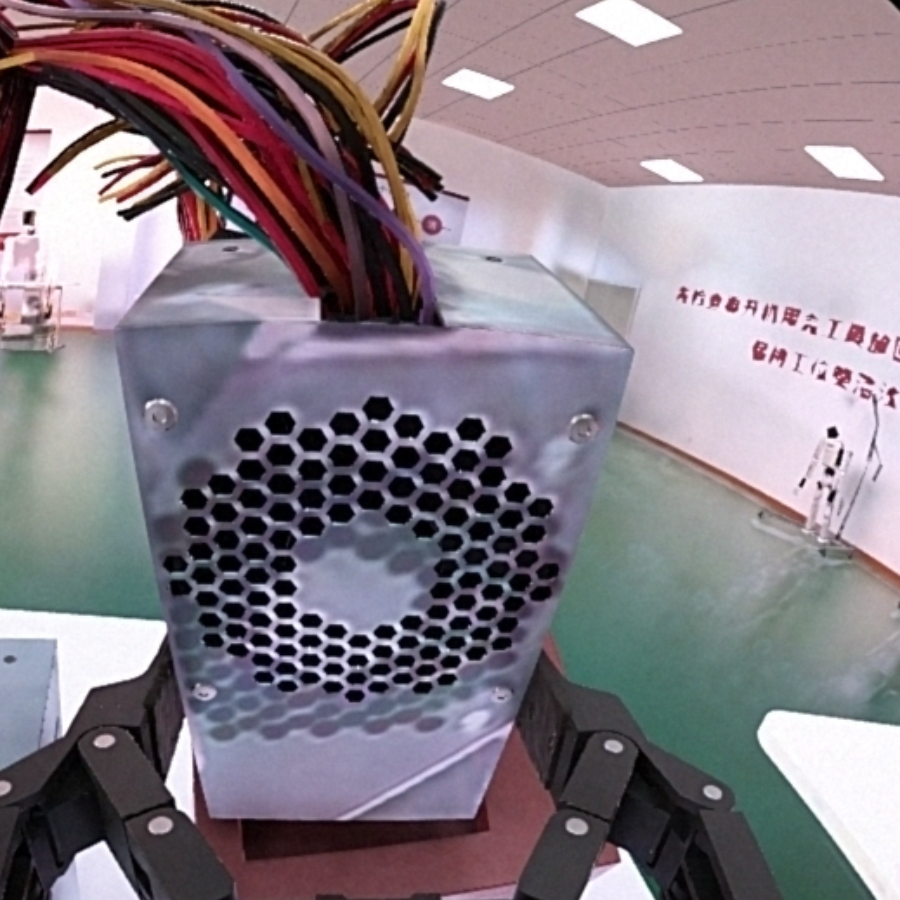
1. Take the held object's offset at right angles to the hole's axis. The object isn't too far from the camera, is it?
Yes, it is.
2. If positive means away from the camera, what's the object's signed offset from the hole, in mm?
+2.8 mm
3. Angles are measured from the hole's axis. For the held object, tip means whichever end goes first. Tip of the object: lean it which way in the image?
Left
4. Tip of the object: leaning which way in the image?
Right
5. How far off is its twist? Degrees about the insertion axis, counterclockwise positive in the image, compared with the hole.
-7
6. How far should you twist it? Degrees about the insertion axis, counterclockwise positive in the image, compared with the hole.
+7
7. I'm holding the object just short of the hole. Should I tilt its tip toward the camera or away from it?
Away from the camera.
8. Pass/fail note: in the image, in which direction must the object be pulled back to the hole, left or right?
Right
